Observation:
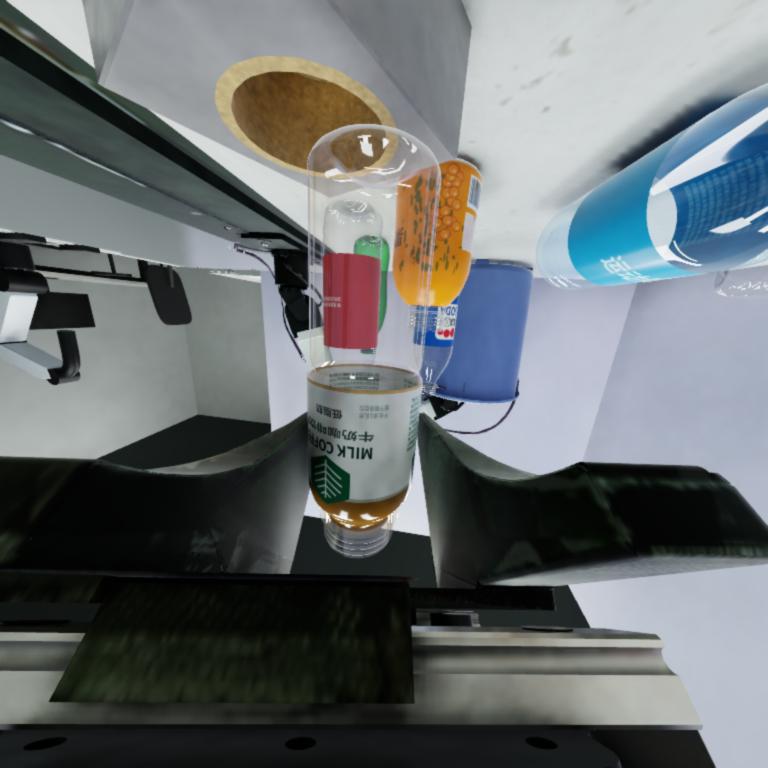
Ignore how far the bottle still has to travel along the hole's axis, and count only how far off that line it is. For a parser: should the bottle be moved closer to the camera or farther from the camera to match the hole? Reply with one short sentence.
It should be moved farther from the camera.
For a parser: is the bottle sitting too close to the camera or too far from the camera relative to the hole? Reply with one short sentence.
It is too close to the camera.
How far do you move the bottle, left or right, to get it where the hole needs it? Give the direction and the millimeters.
23.2 mm left
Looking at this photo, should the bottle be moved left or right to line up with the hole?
It should be moved left.
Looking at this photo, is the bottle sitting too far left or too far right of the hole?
It's sitting too far right.
